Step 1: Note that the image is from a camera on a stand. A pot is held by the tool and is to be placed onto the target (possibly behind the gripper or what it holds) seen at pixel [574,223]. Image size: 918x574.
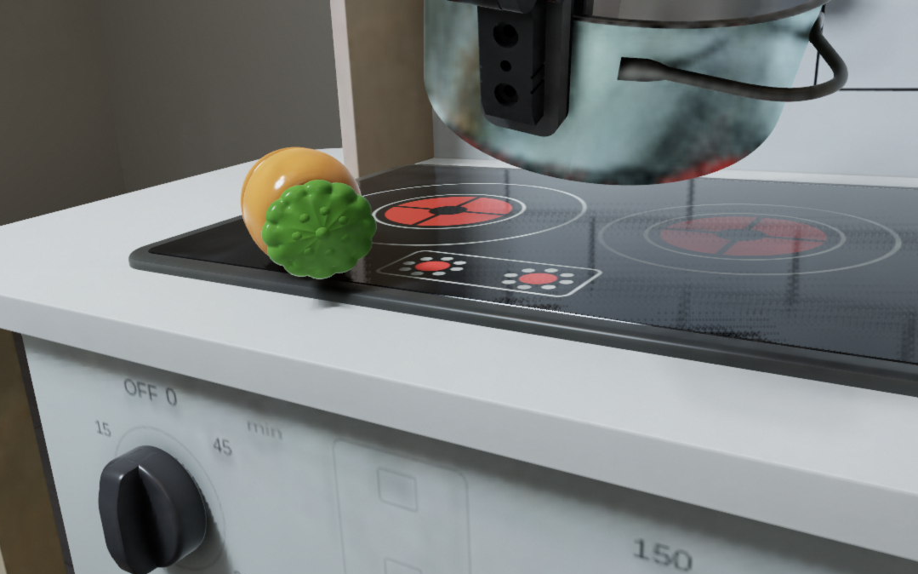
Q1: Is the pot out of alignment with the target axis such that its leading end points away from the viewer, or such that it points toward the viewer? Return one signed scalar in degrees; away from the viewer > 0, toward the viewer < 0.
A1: 18.9

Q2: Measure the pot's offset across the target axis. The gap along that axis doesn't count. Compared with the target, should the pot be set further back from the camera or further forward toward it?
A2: Further back

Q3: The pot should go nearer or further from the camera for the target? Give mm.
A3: Further, 19.4 mm.

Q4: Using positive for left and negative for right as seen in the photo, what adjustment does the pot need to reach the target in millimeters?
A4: +5.6 mm

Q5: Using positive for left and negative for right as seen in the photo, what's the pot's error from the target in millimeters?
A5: -5.6 mm

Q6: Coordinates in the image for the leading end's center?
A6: (592, 109)

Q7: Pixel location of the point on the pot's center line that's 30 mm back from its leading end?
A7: (609, 16)

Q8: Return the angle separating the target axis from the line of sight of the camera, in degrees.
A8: 76.2°

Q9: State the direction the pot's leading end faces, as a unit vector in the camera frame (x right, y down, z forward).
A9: [-0.01, 0.76, 0.65]

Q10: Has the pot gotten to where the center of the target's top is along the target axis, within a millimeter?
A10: No

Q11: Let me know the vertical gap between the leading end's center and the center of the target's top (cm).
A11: 4.24 cm

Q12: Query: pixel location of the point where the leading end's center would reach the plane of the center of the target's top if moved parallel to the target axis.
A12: (590, 237)

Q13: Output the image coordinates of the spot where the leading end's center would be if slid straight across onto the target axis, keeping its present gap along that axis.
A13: (575, 102)
